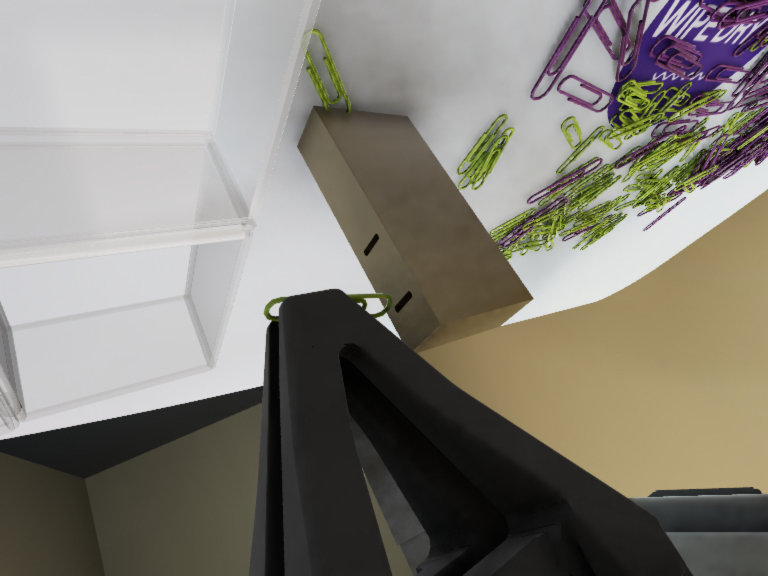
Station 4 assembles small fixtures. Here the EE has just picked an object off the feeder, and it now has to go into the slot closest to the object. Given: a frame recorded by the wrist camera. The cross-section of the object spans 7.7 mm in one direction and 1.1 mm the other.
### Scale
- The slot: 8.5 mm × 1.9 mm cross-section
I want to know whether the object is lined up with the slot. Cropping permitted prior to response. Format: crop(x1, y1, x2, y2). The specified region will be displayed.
crop(340, 260, 440, 360)
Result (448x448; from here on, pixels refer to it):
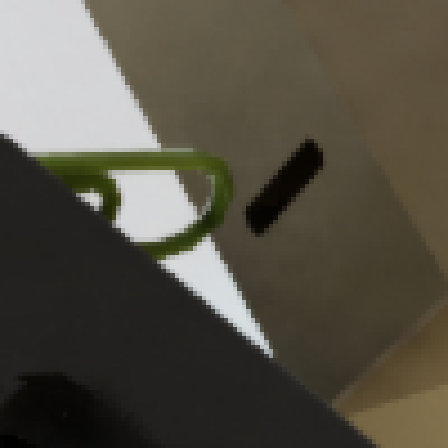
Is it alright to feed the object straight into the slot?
Not yet. Swing the object's back end 7.5° toward the bottom of the picture and 2.6° toward the viewer, pivoting on its leading end. Roll it 19.9° clockwise, as seen from its back end. Then push it straight in.
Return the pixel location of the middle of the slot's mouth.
(283, 188)
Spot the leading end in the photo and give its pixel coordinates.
(227, 202)
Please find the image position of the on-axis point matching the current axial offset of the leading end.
(224, 201)
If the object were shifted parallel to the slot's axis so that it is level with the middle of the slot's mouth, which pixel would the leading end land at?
(286, 189)
